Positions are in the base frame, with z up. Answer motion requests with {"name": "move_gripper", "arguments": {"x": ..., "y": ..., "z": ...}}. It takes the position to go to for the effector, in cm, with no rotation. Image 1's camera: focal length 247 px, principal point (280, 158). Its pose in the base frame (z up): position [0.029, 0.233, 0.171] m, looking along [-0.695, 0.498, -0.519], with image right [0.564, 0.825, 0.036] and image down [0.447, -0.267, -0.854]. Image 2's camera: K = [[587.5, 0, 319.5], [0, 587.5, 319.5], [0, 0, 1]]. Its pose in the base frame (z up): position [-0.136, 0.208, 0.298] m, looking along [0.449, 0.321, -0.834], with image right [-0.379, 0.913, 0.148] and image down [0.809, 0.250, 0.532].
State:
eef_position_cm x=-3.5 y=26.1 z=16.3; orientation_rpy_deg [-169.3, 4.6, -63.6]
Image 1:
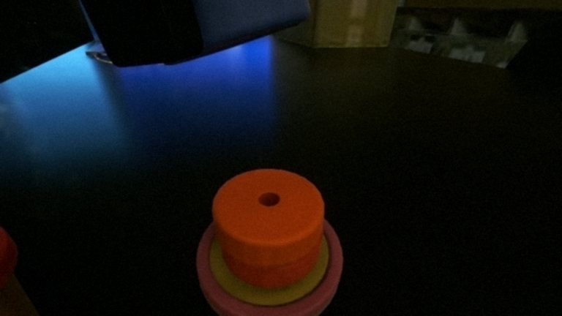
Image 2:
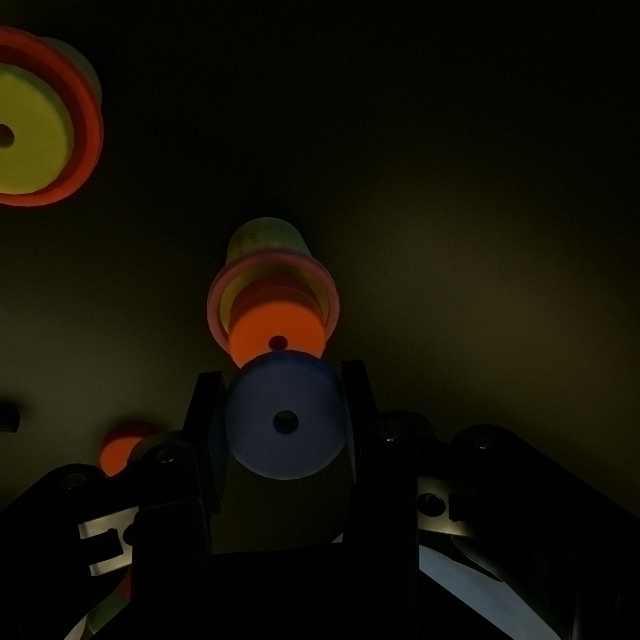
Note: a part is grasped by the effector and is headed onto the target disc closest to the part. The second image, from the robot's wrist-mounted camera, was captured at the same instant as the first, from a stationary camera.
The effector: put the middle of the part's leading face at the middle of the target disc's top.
{"name": "move_gripper", "arguments": {"x": -2.7, "y": 26.6, "z": 11.7}}
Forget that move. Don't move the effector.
{"name": "move_gripper", "arguments": {"x": -3.5, "y": 26.1, "z": 16.3}}
